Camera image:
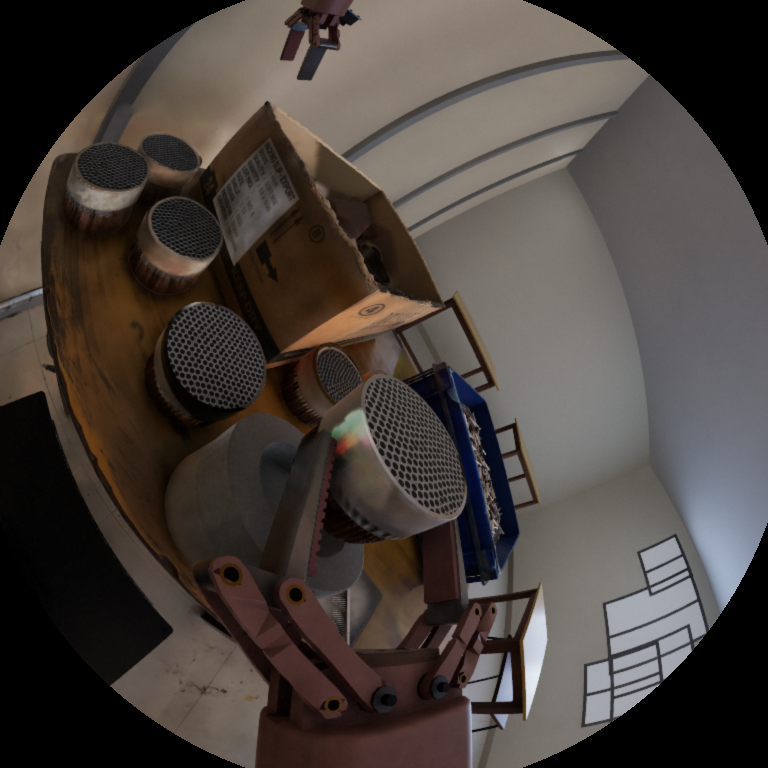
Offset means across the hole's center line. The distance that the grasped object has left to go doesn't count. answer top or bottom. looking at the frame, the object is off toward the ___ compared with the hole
bottom
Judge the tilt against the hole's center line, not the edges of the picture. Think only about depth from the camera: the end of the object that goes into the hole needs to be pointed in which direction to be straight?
Toward the camera
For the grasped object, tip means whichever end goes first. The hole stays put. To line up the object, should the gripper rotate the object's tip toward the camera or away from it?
Rotate the tip 20° toward the camera.
